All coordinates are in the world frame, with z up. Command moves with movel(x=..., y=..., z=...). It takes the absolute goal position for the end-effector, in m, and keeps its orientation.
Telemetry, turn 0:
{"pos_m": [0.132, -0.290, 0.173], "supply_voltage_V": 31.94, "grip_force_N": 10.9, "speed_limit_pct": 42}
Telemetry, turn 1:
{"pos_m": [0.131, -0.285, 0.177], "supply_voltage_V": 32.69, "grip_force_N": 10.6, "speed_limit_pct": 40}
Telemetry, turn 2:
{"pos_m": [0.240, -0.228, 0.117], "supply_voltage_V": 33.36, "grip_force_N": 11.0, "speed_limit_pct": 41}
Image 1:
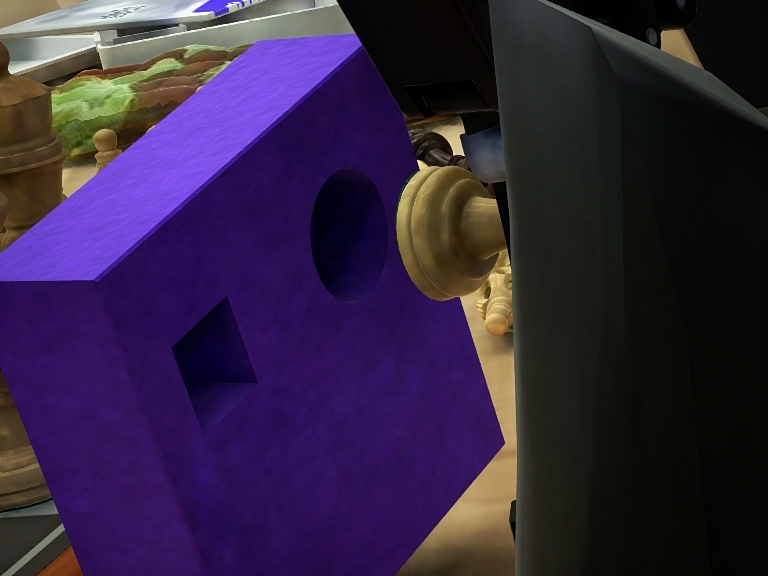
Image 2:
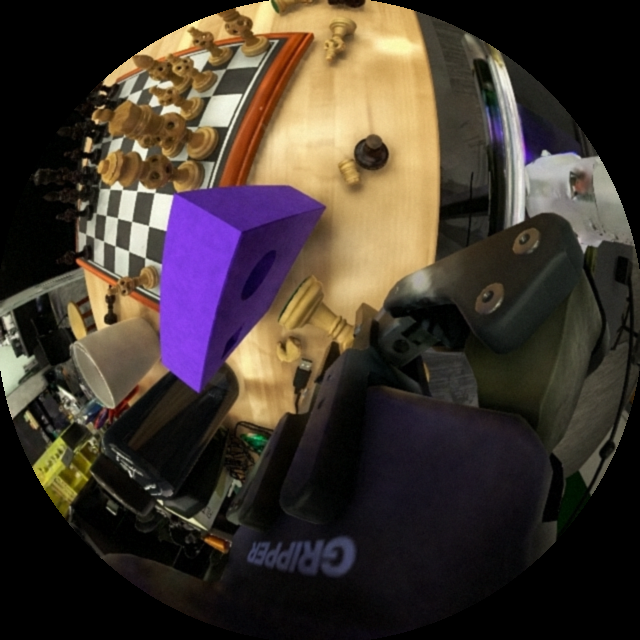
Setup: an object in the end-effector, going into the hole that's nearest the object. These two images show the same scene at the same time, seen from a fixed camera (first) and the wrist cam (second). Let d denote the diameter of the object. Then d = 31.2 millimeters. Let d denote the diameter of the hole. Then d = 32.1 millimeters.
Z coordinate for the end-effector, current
0.117 m
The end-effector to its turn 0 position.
movel(x=0.132, y=-0.290, z=0.173)
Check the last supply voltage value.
33.36 V
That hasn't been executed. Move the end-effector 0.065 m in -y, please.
movel(x=0.240, y=-0.293, z=0.117)
